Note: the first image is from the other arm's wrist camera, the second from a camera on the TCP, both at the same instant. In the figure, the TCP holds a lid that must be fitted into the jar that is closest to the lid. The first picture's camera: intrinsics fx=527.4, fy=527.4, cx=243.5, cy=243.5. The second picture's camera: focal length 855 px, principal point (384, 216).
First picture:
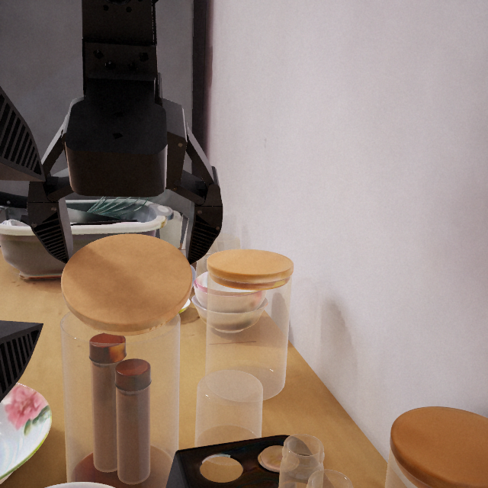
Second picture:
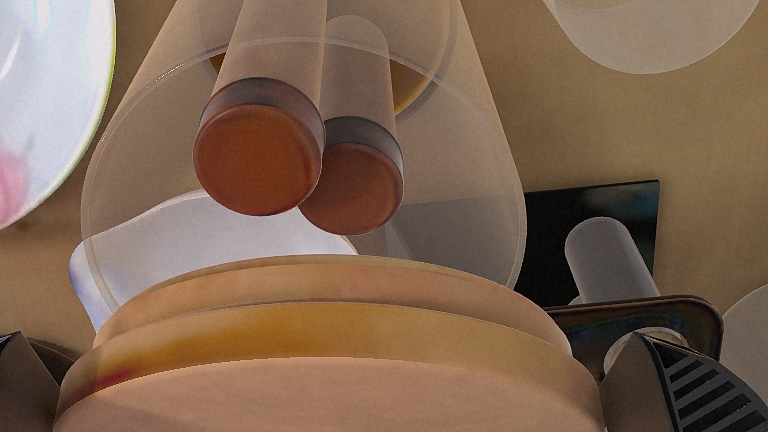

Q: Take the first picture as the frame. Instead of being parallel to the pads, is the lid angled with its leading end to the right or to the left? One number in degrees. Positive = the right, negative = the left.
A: 1

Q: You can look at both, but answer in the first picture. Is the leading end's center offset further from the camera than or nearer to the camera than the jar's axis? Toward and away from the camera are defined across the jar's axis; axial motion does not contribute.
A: nearer

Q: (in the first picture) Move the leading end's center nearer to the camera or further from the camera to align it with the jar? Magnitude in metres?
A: 0.0099 m further

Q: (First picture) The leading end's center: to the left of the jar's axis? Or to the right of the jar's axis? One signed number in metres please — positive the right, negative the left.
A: 0.0064

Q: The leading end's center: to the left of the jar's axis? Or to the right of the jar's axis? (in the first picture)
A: right

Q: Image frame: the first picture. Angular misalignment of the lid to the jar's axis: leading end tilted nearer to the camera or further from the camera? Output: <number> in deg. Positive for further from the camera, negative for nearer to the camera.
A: 27

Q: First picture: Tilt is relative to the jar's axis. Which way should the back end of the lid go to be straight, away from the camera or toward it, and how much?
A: Away from the camera, 27 degrees.
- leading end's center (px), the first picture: (129, 292)
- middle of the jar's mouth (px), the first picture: (121, 319)
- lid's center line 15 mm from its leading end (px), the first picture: (128, 279)
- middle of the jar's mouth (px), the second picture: (306, 247)
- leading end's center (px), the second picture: (335, 361)
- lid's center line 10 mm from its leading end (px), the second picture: (334, 409)
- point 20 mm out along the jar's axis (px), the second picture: (301, 302)
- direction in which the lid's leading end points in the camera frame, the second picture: [-0.01, -0.85, 0.52]
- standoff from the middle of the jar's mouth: 0.0270 m
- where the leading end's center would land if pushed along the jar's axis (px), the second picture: (337, 282)
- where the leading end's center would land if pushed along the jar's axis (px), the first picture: (129, 323)

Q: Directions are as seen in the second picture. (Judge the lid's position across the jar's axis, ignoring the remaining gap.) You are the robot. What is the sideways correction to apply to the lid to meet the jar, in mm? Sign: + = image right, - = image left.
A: -7.4 mm

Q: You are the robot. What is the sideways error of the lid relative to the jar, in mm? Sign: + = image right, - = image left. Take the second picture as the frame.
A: +7.4 mm
